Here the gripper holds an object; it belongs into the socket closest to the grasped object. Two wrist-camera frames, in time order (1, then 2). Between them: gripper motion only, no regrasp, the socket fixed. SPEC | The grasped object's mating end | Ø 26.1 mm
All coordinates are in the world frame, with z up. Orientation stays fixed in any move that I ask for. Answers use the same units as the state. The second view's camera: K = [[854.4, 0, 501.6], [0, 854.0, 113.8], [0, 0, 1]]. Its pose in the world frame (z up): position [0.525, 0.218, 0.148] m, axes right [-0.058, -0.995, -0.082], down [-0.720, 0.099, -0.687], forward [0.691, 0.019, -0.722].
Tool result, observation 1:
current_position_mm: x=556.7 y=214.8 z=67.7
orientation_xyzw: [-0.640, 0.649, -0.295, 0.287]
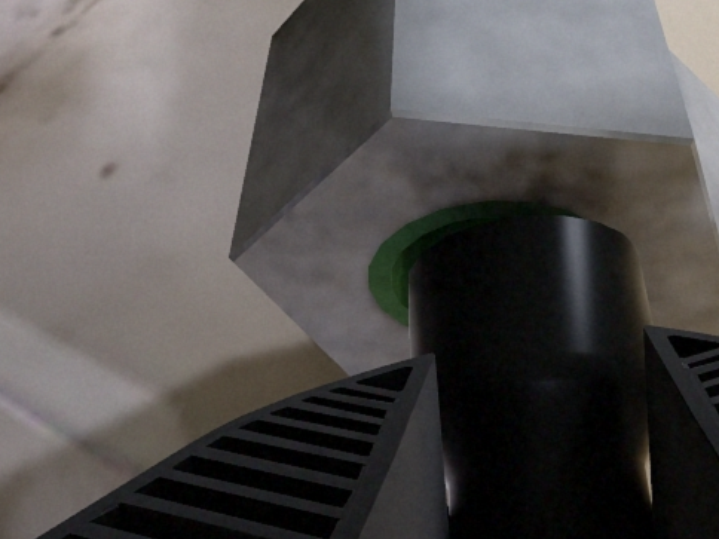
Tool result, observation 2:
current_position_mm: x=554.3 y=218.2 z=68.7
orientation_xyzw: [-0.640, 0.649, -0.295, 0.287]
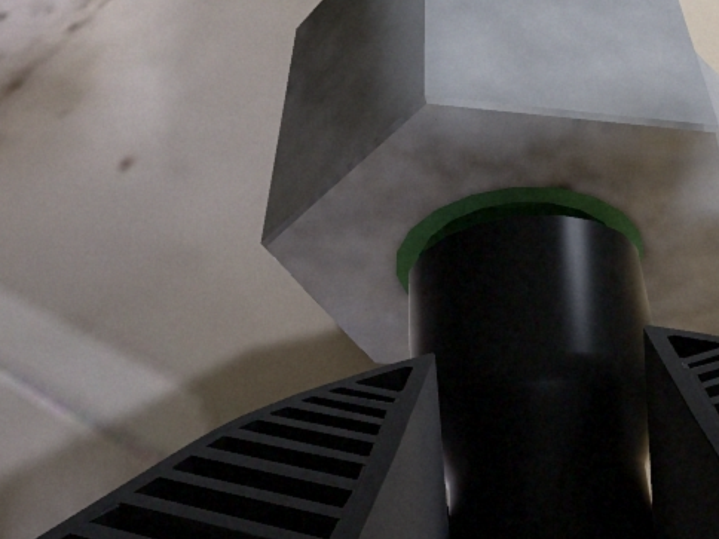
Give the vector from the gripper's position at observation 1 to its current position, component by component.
x=-2.4 y=3.4 z=1.0
